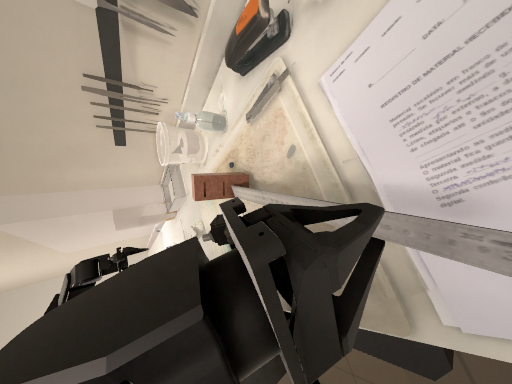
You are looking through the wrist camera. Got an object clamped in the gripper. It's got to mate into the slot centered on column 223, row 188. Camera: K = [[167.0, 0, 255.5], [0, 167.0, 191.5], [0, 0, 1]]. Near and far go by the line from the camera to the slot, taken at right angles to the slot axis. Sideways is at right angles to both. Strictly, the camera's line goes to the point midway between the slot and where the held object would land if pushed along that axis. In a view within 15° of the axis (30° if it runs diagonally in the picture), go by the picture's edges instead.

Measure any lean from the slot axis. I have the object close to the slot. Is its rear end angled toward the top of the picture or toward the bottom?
Top

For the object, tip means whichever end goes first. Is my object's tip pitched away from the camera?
No.

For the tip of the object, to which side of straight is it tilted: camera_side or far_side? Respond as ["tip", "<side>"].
["tip", "camera_side"]

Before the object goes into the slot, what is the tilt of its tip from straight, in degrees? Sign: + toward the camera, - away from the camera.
+3°

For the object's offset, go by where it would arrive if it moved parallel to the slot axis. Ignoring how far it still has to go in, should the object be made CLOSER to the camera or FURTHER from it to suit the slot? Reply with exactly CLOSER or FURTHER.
CLOSER

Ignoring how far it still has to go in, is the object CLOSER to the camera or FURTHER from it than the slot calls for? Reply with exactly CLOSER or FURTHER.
FURTHER

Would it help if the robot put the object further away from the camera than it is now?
No

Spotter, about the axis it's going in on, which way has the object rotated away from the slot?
Counterclockwise
